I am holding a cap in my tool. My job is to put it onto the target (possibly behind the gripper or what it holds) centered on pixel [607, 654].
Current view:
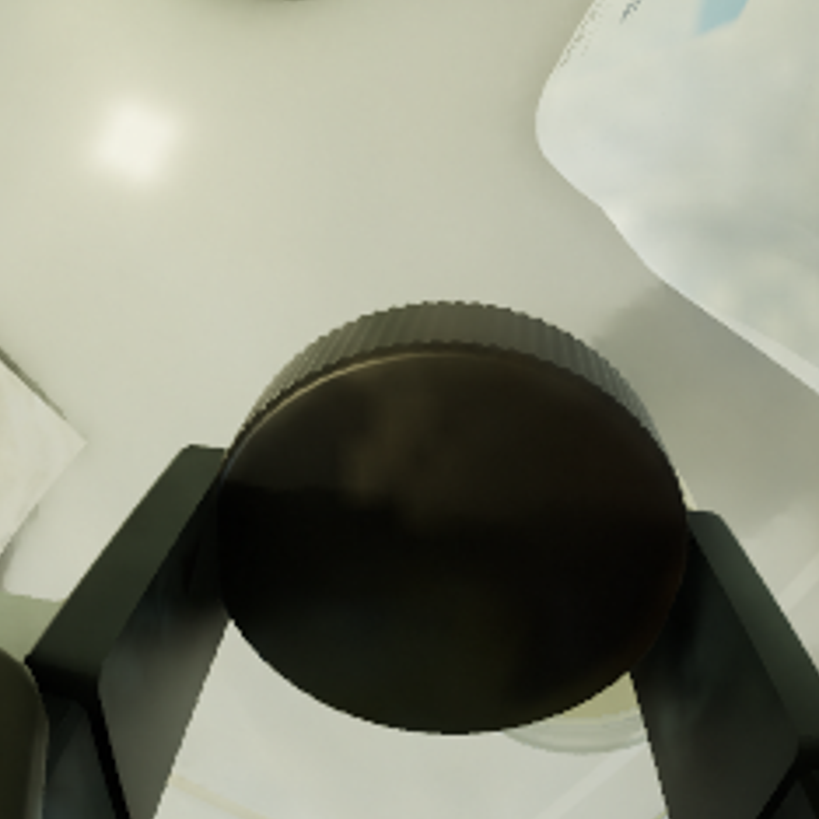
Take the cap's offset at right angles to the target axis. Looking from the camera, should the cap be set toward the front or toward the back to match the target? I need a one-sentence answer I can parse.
It should be set toward the back.
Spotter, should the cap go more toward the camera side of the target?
No
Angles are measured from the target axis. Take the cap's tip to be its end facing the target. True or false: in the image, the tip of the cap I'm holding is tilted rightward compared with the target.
True
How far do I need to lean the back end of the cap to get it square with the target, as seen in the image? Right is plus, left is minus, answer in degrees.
3.1°
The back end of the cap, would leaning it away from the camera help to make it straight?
No
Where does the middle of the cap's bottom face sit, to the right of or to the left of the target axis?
Left
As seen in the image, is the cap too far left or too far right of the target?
Too far left
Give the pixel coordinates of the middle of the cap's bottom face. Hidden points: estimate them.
[449, 513]
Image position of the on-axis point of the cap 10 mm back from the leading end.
[446, 565]
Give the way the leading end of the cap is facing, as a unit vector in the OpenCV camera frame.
[0.05, -0.52, 0.85]
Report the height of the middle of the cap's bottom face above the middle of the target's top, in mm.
6.8
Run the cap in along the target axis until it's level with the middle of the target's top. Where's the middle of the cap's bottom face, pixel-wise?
[449, 487]
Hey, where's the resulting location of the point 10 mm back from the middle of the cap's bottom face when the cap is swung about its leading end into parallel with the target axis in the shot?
[449, 558]
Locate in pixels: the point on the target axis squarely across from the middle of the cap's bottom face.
[615, 685]
